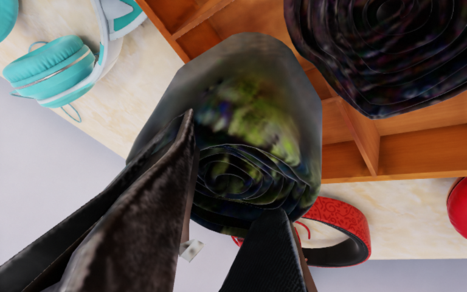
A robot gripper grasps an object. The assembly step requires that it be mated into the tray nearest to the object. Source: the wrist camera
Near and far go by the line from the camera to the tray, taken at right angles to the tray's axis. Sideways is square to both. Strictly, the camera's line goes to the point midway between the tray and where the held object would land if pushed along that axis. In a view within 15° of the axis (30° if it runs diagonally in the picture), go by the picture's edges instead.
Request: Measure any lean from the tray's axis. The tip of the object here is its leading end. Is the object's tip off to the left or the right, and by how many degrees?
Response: The left, 9°
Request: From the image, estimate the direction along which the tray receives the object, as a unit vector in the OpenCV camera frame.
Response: [0.37, -0.73, 0.57]
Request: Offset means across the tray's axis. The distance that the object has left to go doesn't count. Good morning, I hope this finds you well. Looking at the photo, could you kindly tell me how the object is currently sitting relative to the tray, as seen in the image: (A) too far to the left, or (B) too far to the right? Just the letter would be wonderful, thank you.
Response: B
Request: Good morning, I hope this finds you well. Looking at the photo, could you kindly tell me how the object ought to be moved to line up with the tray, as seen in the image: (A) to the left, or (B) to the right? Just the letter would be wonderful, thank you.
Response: A
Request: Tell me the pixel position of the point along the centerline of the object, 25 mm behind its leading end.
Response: (238, 133)
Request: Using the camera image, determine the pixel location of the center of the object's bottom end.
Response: (246, 103)
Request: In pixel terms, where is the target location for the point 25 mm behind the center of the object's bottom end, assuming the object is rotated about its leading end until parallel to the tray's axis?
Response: (231, 132)
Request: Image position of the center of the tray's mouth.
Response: (250, 67)
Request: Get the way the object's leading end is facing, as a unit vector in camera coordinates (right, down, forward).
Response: [0.21, -0.76, 0.62]
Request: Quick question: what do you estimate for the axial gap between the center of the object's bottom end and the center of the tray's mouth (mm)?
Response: 32.4 mm
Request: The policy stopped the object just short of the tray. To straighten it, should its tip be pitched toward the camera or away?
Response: Its tip should be pitched toward the camera.
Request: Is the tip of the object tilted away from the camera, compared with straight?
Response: Yes
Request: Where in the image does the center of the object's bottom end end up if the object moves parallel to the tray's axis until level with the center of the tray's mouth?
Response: (263, 72)
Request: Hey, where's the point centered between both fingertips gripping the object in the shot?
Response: (221, 176)
